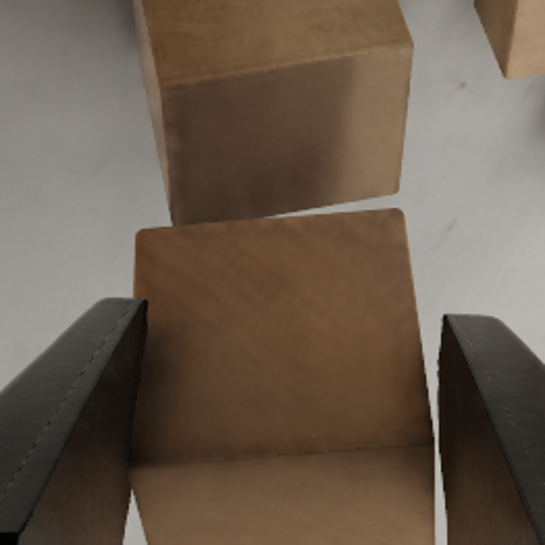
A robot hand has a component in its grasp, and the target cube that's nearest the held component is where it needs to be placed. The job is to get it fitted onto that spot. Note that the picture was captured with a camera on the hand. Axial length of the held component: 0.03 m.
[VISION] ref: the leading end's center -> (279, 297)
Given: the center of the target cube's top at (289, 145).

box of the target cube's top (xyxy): [158, 44, 418, 237]
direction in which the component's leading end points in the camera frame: [-0.05, -0.67, 0.74]
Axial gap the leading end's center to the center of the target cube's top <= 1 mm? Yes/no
no
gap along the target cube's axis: 16.7 mm
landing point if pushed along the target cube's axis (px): (251, 184)
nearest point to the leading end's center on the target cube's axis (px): (320, 259)
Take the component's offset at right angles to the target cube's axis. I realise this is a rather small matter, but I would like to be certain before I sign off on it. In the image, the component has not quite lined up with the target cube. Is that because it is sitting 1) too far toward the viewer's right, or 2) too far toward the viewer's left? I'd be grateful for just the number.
2
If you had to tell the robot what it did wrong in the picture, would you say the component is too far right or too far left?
I'd say it's too far left.
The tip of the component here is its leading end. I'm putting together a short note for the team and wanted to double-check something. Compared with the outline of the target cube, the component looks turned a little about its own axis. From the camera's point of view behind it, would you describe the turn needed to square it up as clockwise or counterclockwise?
Clockwise
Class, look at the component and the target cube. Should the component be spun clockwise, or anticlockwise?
clockwise
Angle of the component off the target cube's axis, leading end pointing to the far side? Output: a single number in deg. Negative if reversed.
+7
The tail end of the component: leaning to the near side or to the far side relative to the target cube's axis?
near side
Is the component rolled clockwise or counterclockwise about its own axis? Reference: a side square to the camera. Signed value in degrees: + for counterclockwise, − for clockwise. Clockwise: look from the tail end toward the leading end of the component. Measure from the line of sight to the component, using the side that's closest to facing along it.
+3
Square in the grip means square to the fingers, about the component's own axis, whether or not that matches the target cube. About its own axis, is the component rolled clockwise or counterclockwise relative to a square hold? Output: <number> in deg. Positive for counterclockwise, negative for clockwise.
+5
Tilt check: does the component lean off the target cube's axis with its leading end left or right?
right
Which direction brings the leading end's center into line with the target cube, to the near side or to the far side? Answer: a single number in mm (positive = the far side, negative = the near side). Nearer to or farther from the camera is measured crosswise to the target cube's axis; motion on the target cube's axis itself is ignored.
-5.8
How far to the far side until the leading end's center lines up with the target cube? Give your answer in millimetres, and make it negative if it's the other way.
-5.8
